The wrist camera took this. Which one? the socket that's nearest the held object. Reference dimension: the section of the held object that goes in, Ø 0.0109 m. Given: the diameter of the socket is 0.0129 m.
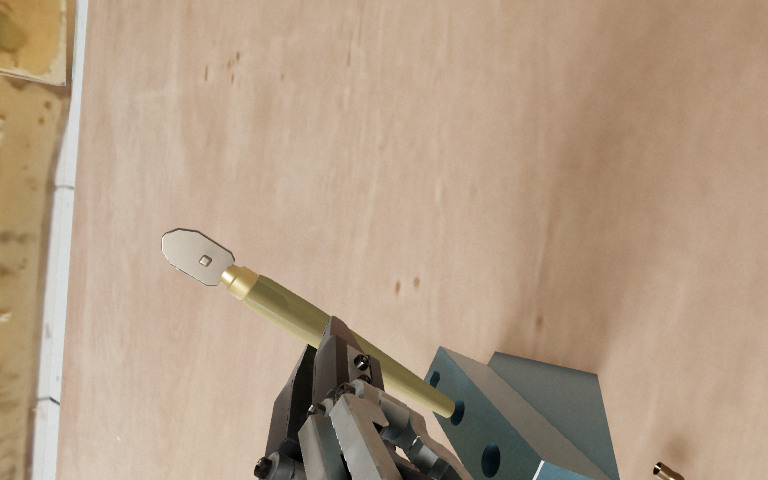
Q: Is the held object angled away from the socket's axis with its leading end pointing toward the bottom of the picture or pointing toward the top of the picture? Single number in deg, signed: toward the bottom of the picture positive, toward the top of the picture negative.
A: 8
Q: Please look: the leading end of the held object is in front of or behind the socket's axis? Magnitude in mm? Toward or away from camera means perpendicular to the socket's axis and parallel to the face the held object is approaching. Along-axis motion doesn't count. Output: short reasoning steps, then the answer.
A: Leading end at x=448, y=409, socket at x=457, y=412
Gap along the axis ≈ 6.1 mm
Pushed straight in, it lands at x=459, y=413
Its miss has a component of 1.9 px toward the viewer
Scale that way ≈ 1.02 px/mm
Offset = 1.9 / 1.02 = 1.9 mm
Answer: in front, 1.9 mm
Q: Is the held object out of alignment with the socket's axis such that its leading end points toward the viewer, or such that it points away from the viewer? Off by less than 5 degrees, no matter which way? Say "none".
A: away
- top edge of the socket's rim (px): x=460, y=399
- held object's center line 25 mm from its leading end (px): x=411, y=386
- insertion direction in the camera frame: [0.89, 0.41, 0.19]
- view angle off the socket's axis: 61 degrees
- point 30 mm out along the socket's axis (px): x=405, y=392
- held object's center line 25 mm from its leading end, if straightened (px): x=404, y=392
